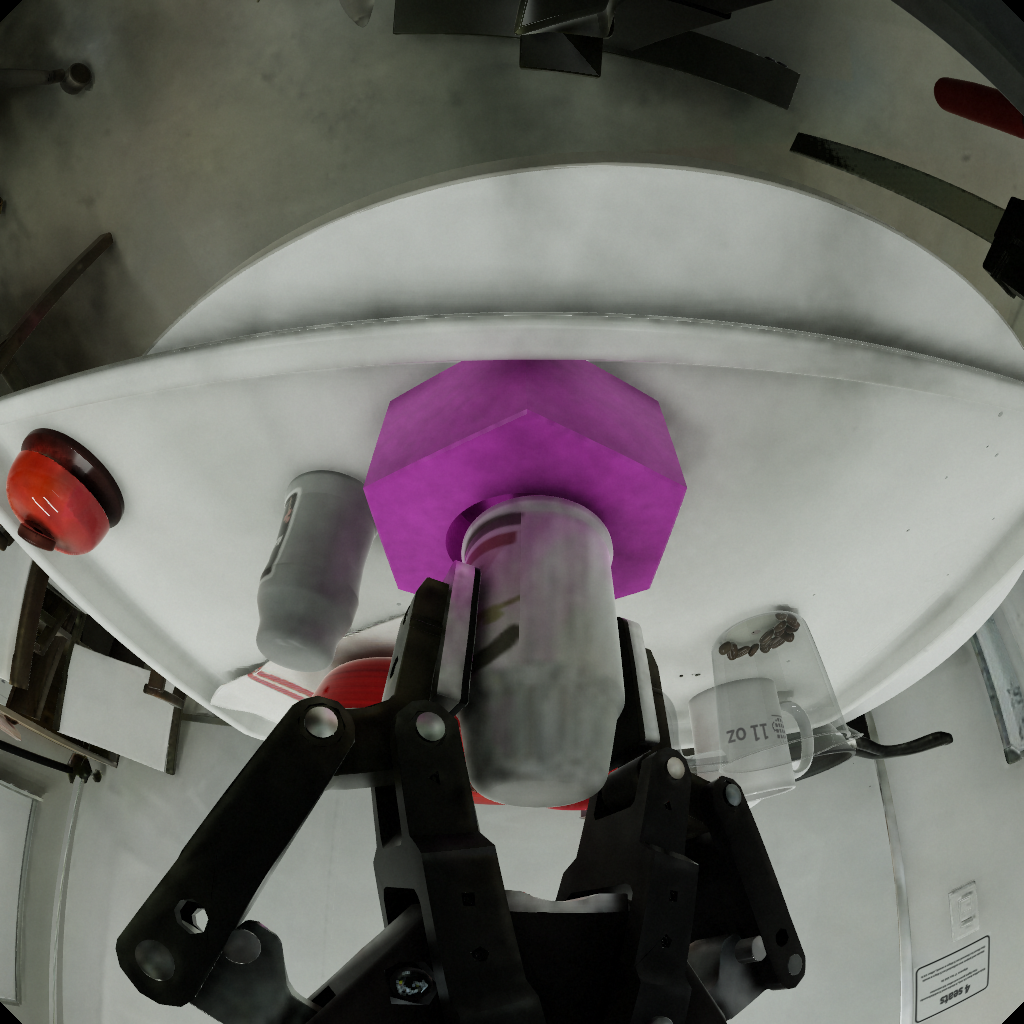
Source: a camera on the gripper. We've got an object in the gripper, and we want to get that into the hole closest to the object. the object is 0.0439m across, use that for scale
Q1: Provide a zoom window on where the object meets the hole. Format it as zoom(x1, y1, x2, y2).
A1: zoom(180, 220, 790, 830)
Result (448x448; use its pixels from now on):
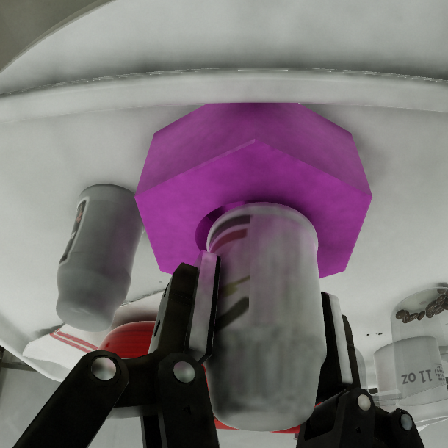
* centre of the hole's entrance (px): x=253, y=240

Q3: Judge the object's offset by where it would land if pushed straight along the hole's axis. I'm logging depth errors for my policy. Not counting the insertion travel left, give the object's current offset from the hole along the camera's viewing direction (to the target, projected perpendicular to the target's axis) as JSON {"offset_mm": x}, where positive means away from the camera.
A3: {"offset_mm": -4.4}

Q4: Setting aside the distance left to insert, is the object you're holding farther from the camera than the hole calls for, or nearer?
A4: Nearer
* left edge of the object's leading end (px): x=207, y=244
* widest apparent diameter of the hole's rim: 116 px
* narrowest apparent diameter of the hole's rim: 71 px
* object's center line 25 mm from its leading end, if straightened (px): x=263, y=300

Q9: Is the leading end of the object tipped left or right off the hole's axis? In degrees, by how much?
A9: 1° right

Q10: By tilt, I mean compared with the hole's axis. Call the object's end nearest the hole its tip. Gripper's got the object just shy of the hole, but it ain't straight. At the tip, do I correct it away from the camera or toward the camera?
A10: Toward

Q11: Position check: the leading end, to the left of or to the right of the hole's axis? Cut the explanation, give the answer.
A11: right
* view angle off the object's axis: 45°
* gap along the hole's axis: 5.3 mm
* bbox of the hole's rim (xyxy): [195, 200, 311, 271]
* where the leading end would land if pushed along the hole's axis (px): x=262, y=233

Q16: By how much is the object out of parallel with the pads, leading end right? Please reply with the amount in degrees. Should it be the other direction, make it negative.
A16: 0
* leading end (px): x=262, y=244
